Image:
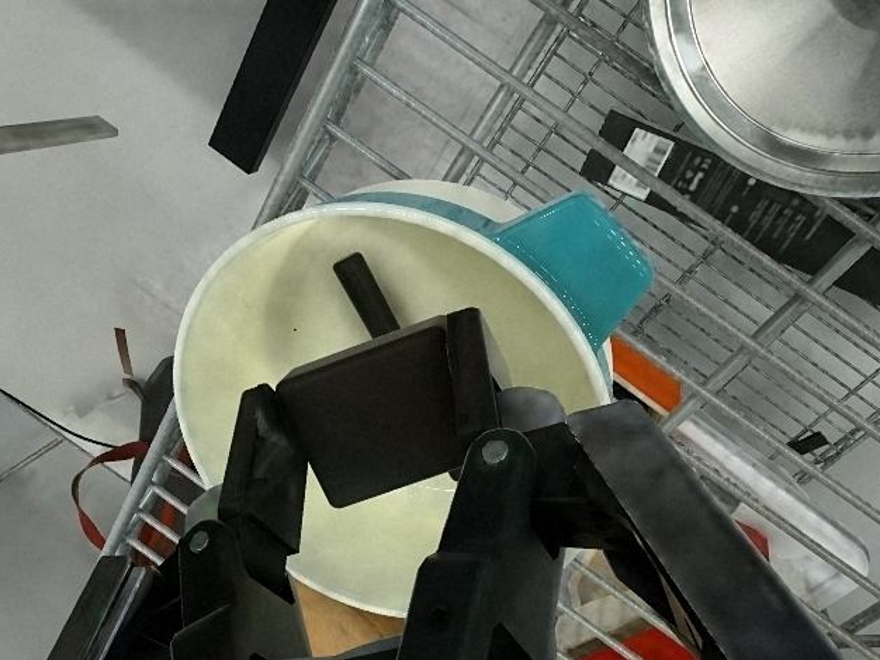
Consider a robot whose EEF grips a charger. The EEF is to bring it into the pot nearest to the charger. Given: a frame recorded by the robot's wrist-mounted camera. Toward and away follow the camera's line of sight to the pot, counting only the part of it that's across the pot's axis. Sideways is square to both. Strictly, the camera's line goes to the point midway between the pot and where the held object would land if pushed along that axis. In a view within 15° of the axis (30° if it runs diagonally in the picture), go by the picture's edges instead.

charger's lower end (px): [396, 401]
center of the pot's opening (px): [371, 440]
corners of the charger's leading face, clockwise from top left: [288, 369], [453, 303], [510, 434], [346, 485]
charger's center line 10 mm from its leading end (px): [385, 416]
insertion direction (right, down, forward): [0.32, -0.44, 0.84]
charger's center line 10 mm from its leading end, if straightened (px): [384, 419]
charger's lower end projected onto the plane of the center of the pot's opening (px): [401, 393]
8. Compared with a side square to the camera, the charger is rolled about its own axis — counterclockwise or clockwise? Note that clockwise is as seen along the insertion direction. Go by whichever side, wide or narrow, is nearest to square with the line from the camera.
clockwise
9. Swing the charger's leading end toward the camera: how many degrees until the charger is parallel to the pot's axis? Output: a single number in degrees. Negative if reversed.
5.3
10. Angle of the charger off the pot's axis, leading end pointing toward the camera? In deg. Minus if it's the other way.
-5.3
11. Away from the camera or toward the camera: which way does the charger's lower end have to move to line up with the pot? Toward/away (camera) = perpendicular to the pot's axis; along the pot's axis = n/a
away
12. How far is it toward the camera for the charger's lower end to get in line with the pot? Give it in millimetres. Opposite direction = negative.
-18
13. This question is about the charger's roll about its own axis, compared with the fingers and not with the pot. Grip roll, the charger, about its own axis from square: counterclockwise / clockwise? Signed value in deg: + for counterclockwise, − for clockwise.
1.4
